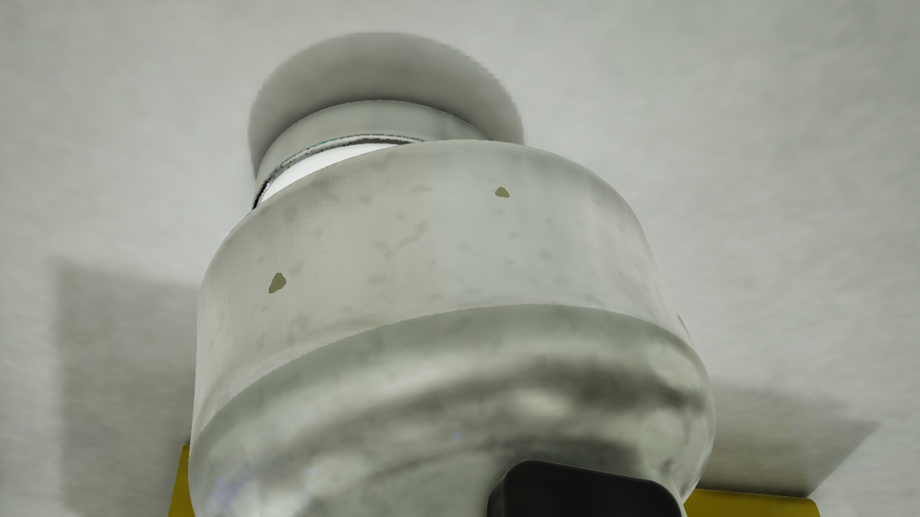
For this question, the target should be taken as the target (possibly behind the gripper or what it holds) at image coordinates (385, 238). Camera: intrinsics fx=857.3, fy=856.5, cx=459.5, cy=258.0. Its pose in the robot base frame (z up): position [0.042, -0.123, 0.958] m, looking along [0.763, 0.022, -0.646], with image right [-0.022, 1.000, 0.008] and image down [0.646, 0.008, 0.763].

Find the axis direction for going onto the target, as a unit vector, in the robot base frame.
[0.00, 0.00, -1.00]
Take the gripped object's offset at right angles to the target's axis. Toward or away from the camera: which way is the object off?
Toward the camera
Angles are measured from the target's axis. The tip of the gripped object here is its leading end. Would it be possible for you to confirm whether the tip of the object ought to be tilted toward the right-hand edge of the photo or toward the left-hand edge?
It ought to be tilted toward the right-hand edge.
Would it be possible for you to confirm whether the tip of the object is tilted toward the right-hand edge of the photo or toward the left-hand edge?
It is tilted toward the left-hand edge.
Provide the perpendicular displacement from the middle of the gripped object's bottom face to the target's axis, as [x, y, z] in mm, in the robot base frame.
[32.3, -10.7, 0.0]
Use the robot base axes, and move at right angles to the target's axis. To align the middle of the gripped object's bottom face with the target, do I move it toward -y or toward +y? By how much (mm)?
-y, 10.7 mm
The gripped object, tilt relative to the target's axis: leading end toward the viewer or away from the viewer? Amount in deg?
toward, 1°
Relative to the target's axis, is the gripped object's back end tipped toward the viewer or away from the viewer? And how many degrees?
away, 1°
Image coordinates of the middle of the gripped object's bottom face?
(426, 290)
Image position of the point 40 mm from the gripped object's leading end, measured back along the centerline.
(466, 502)
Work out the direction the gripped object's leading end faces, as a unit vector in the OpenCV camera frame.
[-0.17, -0.78, 0.61]
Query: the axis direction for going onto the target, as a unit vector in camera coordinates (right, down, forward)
[-0.01, -0.76, 0.65]
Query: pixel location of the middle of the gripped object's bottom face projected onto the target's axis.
(375, 386)
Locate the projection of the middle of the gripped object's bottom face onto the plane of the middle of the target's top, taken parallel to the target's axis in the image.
(429, 136)
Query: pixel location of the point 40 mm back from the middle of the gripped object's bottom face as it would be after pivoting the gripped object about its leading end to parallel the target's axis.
(421, 501)
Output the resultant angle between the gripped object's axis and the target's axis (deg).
10°
